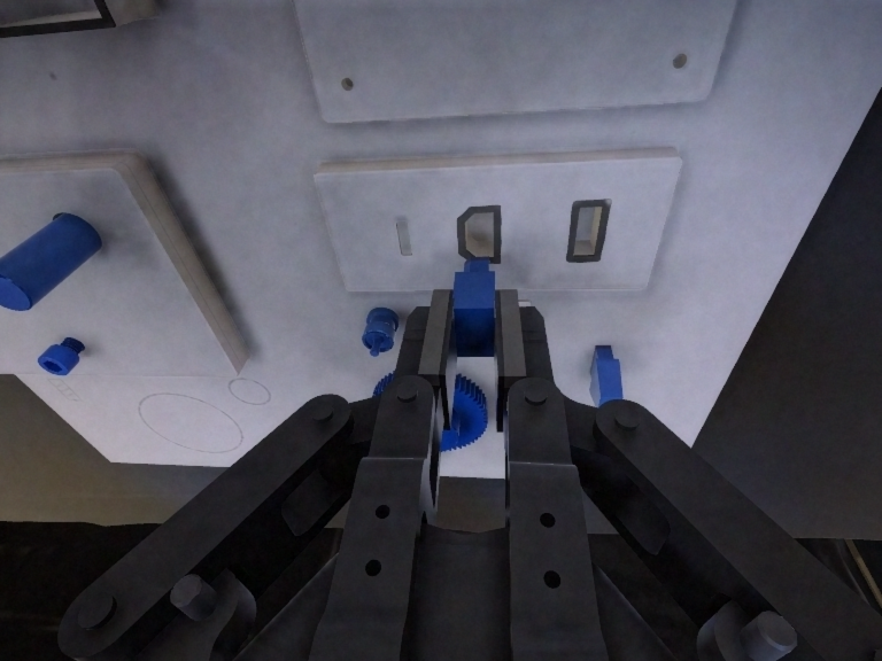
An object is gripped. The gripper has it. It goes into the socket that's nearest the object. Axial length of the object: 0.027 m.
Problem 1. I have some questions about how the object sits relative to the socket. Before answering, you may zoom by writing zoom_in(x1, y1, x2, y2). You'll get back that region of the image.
zoom_in(390, 190, 610, 410)
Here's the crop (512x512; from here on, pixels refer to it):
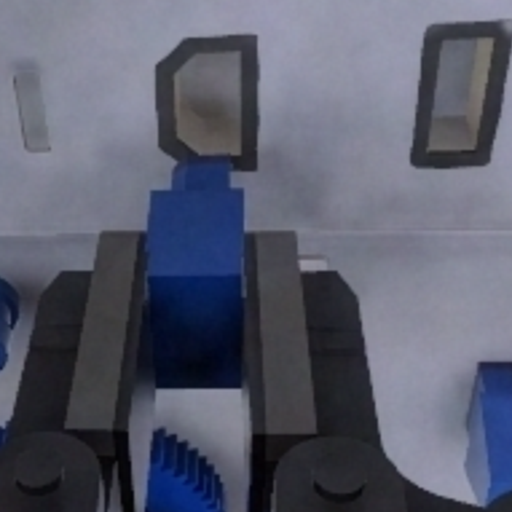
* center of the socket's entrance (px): (208, 107)
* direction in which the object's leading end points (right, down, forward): [0.08, -0.72, 0.69]
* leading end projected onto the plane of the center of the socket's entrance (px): (206, 138)
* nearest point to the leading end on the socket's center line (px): (205, 168)
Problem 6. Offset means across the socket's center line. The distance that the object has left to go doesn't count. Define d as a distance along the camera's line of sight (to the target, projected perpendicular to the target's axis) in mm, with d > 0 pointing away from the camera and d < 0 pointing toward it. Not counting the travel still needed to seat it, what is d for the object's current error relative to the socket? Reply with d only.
5.6
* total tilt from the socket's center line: 3 deg
